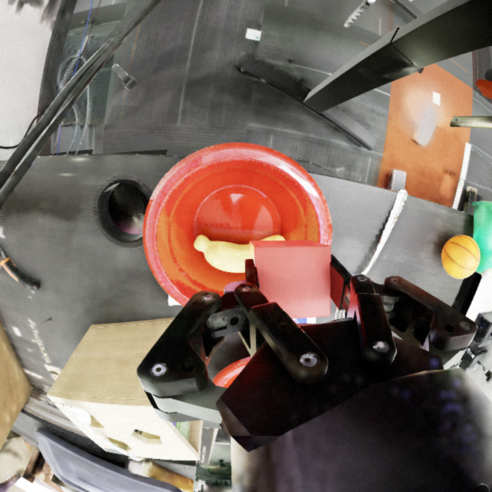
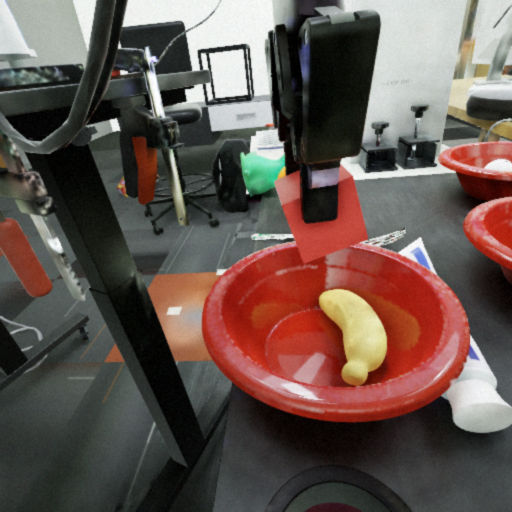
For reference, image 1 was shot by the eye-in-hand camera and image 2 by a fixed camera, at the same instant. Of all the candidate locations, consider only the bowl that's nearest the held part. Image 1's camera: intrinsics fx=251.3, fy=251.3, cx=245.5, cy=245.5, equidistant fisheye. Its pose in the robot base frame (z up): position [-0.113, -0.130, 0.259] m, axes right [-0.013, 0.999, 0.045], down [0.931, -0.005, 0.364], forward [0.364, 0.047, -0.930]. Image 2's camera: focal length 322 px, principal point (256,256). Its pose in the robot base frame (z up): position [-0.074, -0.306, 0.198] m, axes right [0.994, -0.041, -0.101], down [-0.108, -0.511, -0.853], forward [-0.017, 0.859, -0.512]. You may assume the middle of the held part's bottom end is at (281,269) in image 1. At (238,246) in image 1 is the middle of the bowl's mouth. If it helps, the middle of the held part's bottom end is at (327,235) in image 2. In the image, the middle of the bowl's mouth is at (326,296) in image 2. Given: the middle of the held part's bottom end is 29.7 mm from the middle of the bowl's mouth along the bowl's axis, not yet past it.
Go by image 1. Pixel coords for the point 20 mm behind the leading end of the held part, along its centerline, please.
(285,275)

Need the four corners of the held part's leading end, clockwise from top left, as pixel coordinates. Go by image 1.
(249,240), (311,239), (309,295), (250,298)

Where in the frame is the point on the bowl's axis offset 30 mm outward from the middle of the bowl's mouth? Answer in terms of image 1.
(238,260)

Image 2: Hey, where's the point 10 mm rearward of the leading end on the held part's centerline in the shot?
(324,224)

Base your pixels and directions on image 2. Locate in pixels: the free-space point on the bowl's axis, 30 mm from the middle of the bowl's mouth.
(326,260)

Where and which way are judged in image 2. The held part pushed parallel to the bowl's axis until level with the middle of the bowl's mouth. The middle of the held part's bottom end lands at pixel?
(326,268)

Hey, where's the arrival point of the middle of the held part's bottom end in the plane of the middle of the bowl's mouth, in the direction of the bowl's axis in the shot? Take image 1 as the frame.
(275,254)

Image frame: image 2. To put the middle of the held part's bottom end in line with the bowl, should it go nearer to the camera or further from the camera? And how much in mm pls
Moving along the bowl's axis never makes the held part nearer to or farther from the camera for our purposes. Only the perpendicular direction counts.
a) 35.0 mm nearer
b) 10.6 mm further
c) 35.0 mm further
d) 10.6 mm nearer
a

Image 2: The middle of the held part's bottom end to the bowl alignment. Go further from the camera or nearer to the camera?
nearer

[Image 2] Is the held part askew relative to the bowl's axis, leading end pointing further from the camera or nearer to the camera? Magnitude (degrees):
4 degrees further

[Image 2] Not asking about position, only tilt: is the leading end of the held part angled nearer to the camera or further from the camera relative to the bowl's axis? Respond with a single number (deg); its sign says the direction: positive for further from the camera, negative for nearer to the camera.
4

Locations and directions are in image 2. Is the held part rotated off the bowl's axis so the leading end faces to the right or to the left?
right

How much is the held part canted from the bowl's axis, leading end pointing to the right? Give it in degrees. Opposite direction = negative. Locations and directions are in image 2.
14

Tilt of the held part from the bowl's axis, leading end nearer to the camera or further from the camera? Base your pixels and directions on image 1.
further
